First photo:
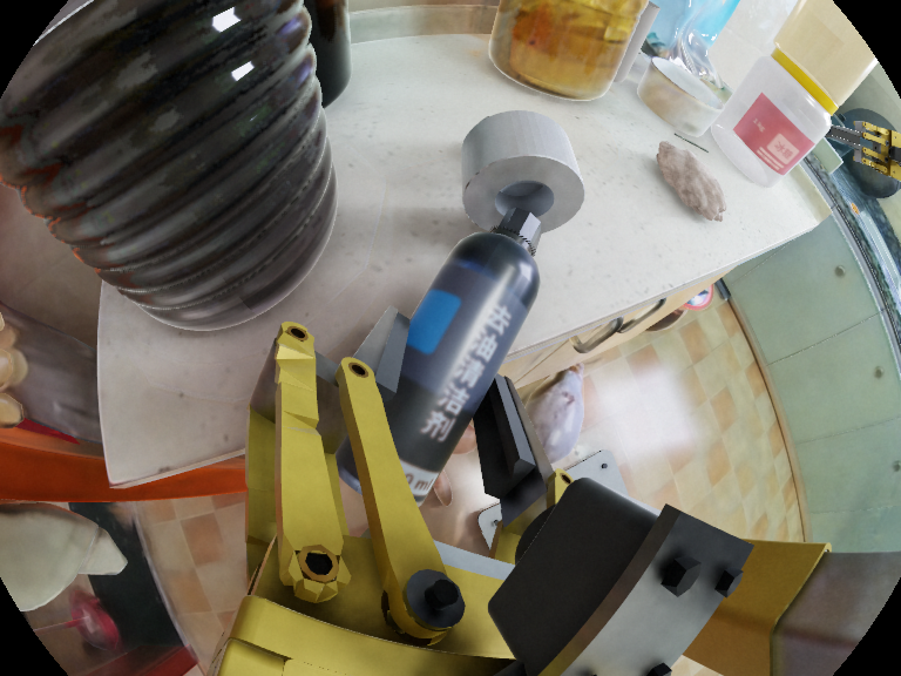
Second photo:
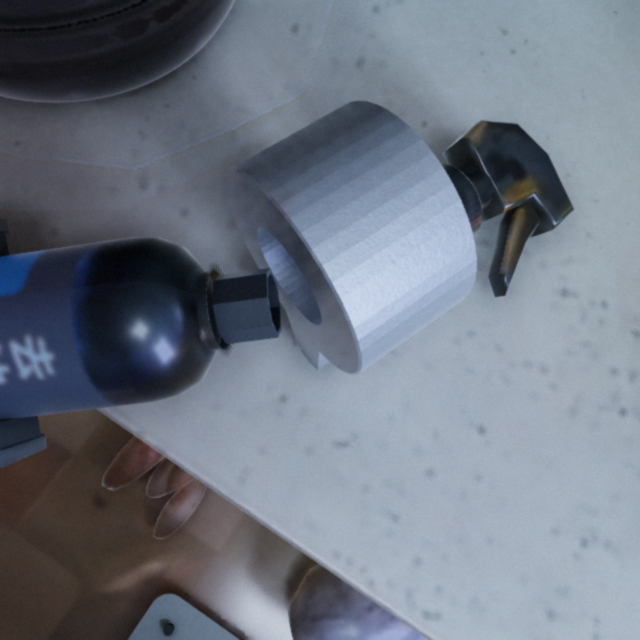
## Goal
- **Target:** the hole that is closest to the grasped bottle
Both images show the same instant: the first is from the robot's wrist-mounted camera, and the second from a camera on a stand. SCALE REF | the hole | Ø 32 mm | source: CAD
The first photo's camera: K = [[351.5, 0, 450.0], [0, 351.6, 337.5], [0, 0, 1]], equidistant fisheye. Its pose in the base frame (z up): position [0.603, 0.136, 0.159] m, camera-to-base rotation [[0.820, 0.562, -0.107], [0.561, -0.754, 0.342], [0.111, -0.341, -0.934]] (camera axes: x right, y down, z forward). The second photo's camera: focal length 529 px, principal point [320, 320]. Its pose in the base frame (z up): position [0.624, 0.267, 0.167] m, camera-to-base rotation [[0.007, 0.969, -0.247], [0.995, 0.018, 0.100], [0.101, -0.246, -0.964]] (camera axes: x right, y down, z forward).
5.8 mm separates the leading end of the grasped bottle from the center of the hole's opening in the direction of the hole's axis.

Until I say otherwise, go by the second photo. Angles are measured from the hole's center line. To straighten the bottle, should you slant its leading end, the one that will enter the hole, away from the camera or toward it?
away
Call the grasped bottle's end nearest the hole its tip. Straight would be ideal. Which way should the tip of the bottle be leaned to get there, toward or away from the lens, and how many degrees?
Away from the lens, 21°
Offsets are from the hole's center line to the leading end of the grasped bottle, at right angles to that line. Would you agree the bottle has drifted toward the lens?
No
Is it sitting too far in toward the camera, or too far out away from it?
Too far out away from it
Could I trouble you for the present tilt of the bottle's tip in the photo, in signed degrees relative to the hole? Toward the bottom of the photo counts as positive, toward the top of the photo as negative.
+24°
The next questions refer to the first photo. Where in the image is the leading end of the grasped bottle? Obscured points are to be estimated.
[524, 220]
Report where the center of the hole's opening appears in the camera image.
[524, 201]
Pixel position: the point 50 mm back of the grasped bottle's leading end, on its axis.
[481, 296]
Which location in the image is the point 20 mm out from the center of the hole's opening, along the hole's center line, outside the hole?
[529, 230]
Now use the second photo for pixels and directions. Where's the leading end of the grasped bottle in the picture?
[274, 302]
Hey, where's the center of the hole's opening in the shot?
[288, 277]
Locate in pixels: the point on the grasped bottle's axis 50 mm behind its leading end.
[113, 323]
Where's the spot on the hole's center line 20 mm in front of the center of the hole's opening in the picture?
[228, 315]
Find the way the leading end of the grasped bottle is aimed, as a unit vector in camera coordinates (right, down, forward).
[0.99, -0.13, -0.09]
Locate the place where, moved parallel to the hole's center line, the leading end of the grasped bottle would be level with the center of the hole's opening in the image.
[290, 292]
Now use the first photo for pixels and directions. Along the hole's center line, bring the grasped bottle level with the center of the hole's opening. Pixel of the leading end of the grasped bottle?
[523, 212]
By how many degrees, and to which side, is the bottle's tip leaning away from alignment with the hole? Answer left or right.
32 degrees, right
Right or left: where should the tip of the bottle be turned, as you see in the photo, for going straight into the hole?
left
